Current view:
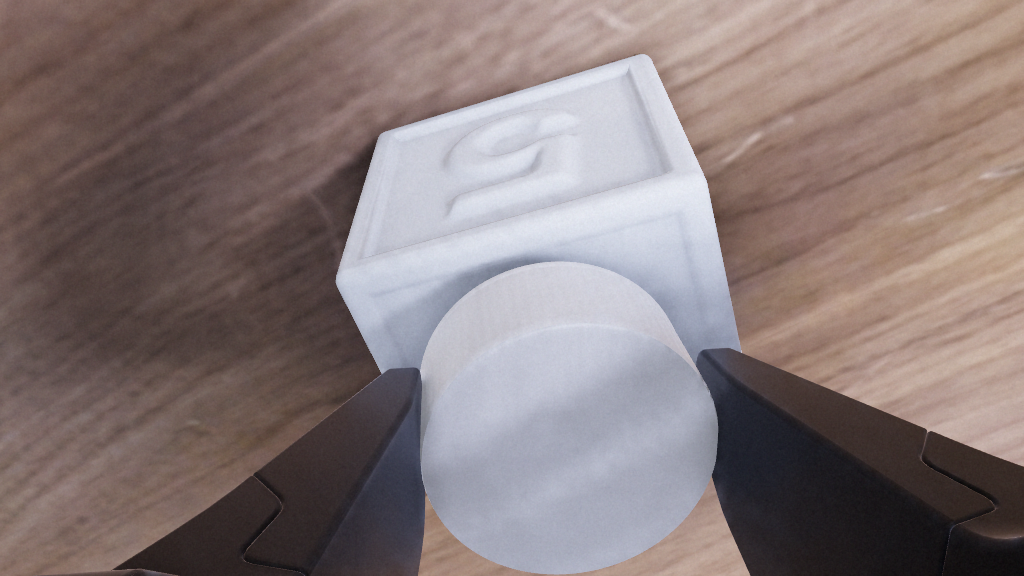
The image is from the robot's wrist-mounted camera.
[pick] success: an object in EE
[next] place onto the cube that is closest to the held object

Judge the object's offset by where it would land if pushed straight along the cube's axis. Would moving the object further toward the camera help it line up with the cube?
No
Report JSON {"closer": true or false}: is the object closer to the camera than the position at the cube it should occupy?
{"closer": true}
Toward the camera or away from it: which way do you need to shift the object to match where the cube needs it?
Away
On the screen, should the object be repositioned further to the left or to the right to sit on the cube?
It should be repositioned further to the right.
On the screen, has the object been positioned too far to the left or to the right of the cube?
It has been positioned too far to the left.
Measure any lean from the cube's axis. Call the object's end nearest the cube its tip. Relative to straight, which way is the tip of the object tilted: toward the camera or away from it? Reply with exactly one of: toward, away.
away
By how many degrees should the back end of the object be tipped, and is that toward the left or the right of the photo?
6°, toward the left.
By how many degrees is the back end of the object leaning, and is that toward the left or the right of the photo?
6°, toward the right.
